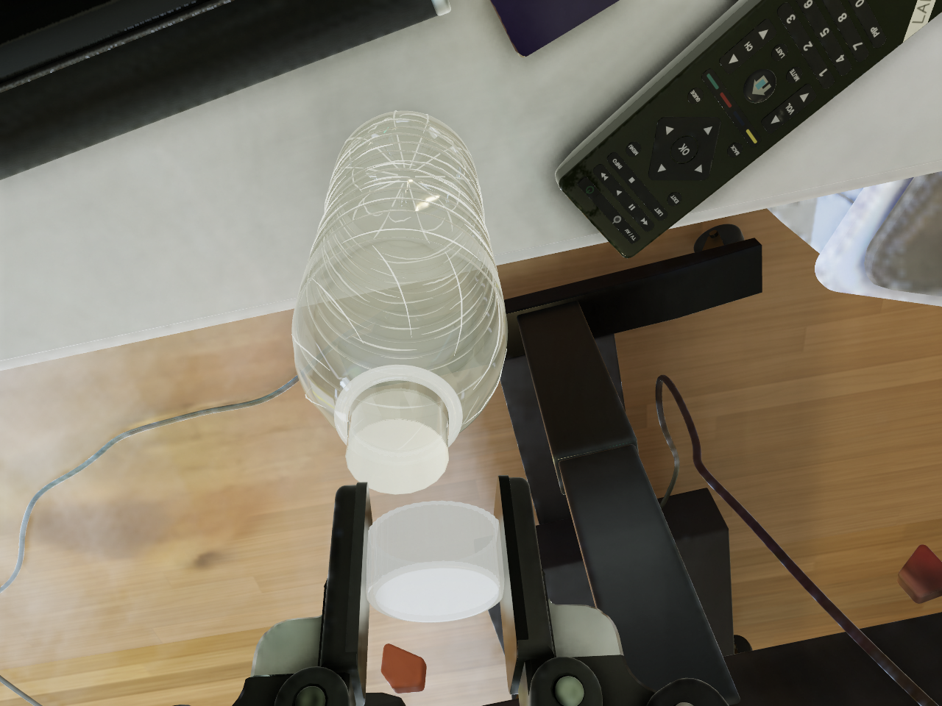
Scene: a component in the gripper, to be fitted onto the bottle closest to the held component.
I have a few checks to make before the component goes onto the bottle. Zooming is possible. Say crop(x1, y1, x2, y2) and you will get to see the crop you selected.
crop(230, 340, 550, 660)
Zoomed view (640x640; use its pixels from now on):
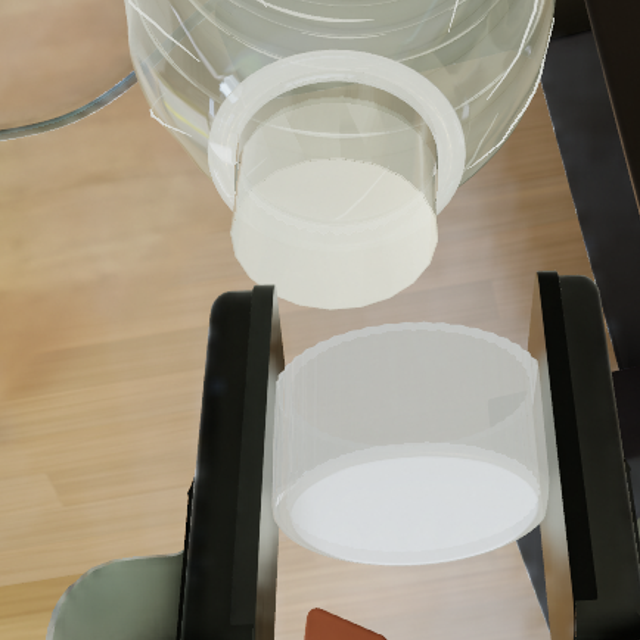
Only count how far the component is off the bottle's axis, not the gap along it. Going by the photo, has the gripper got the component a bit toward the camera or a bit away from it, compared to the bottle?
A bit away from the camera, 5 mm.
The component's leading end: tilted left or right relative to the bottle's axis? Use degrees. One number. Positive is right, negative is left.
-1
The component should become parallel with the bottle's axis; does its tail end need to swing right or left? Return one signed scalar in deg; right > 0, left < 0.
-1
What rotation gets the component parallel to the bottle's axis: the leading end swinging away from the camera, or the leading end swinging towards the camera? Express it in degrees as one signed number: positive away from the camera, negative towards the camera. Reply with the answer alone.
+12
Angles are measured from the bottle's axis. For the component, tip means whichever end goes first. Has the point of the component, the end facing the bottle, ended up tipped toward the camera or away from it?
Toward the camera
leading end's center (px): (410, 391)
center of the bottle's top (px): (335, 237)
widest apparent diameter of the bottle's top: 206 px
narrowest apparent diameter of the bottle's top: 151 px
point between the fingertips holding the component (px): (408, 324)
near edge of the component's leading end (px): (413, 320)
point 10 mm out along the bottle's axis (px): (333, 300)
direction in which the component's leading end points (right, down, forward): [-0.07, -0.73, 0.68]
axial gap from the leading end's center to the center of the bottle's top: 19 mm
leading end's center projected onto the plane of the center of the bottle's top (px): (406, 266)
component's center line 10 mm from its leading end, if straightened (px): (412, 469)
